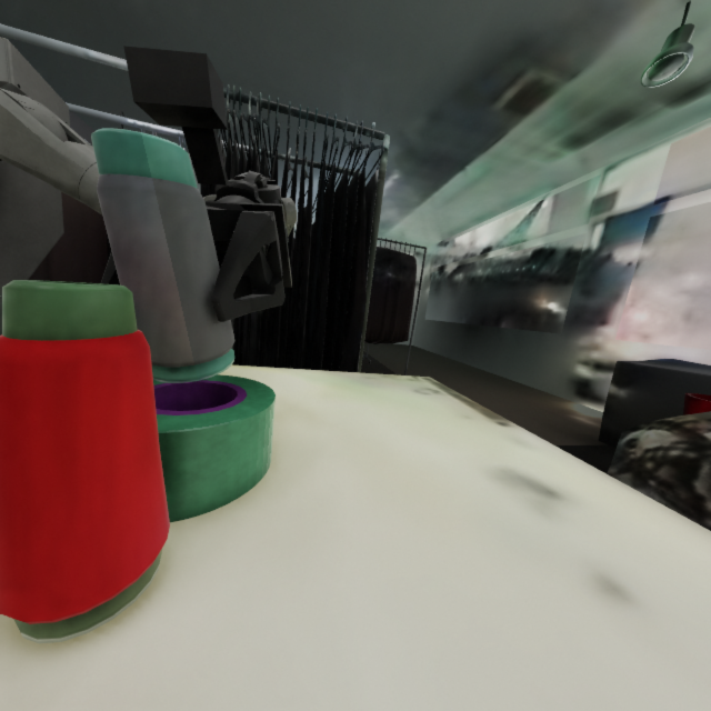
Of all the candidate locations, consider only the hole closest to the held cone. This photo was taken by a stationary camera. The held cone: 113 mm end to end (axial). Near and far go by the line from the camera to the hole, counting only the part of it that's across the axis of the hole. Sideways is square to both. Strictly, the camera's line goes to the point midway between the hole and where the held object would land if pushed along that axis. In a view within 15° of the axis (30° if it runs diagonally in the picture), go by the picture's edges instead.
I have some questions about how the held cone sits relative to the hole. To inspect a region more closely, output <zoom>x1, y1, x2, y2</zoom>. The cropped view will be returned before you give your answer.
<zoom>0, 100, 390, 490</zoom>
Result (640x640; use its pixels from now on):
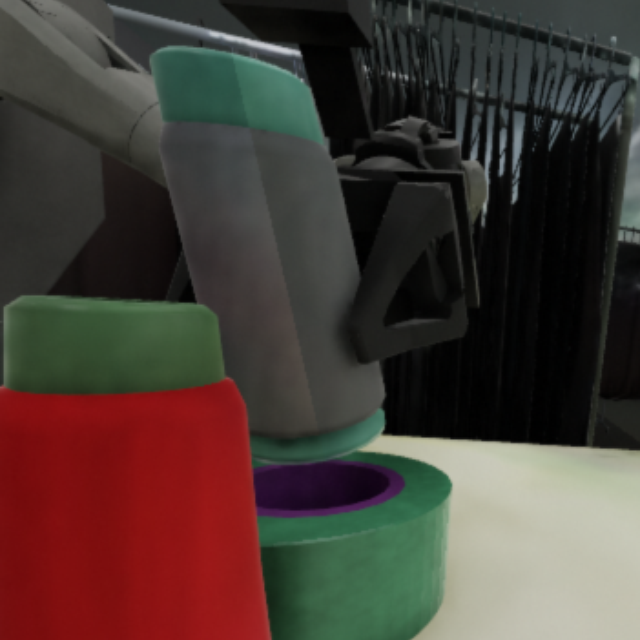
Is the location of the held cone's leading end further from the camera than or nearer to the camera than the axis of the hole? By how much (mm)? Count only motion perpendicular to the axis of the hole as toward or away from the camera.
0.0 mm
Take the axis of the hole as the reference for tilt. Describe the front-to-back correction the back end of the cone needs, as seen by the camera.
Leaning away from the camera
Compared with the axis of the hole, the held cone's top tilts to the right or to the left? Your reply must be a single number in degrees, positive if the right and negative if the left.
-11.4
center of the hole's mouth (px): (317, 483)
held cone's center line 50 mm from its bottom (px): (284, 300)
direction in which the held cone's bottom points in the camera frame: [-0.05, 0.90, 0.43]
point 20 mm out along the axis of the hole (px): (317, 434)
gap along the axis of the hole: 20.9 mm
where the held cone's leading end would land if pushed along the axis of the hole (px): (317, 483)
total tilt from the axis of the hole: 16.4°
